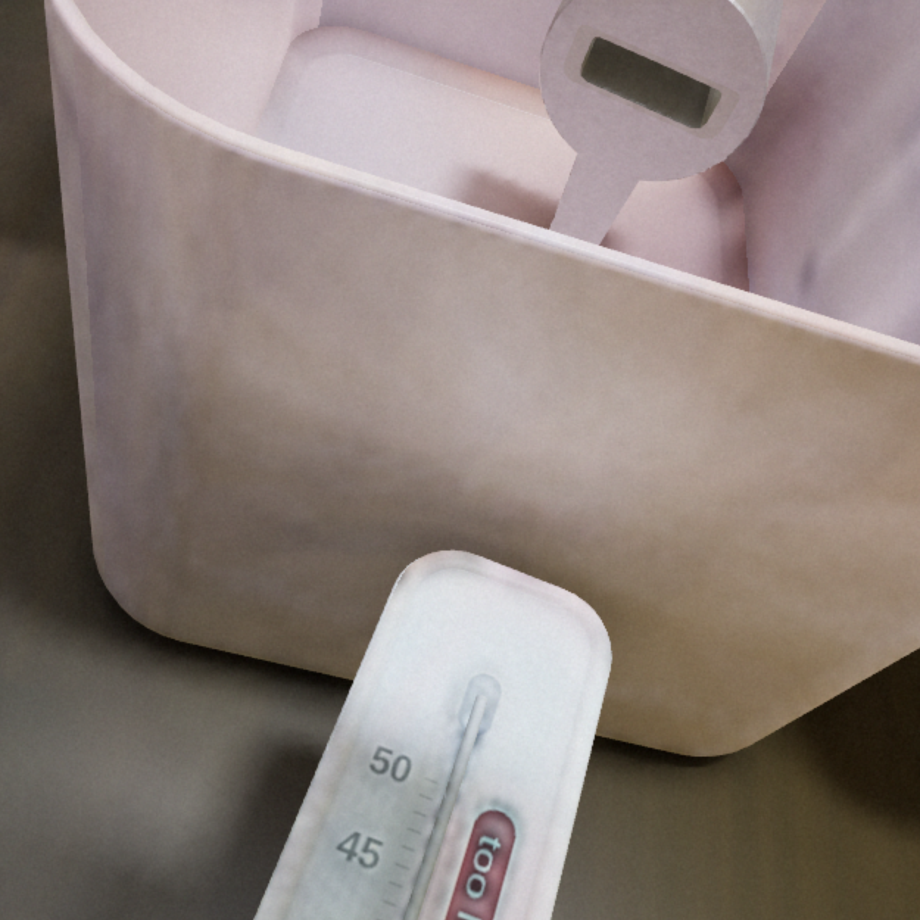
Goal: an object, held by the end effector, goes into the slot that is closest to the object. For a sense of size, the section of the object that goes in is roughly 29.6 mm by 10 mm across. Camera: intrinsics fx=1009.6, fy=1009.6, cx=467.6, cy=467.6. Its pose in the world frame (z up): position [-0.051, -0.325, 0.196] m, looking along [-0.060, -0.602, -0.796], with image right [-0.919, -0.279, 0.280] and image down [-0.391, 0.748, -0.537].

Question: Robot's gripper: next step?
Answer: Turn the object 3° clockwise, as seen from its rear end. Shift the object 3.8 mm to the left and 2.3 mm away from the viewer. Then push it straight in.
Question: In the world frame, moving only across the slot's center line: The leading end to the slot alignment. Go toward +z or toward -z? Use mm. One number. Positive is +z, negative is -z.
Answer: -2.9
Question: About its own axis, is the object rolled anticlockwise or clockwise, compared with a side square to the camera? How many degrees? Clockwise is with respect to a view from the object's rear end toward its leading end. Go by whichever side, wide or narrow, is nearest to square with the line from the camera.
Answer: 5° clockwise
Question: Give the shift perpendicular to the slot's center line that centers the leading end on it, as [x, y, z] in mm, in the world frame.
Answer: [3.4, 0.0, -2.9]
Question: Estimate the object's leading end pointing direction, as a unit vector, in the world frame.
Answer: [-0.02, -1.00, -0.02]
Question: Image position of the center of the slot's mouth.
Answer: (649, 84)
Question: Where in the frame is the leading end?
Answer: (512, 586)
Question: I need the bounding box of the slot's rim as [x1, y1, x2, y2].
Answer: [576, 34, 724, 132]
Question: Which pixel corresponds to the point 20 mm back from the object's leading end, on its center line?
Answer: (470, 716)
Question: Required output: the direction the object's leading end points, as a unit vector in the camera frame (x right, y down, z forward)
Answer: [0.29, -0.73, 0.62]
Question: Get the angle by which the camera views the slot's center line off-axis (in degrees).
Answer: 30
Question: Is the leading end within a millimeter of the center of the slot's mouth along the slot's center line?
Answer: no
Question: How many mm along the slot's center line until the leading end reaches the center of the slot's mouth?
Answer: 132.8 mm
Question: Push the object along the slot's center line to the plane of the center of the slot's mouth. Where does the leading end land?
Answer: (668, 79)
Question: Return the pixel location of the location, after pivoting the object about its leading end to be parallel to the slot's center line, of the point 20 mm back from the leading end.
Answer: (471, 718)
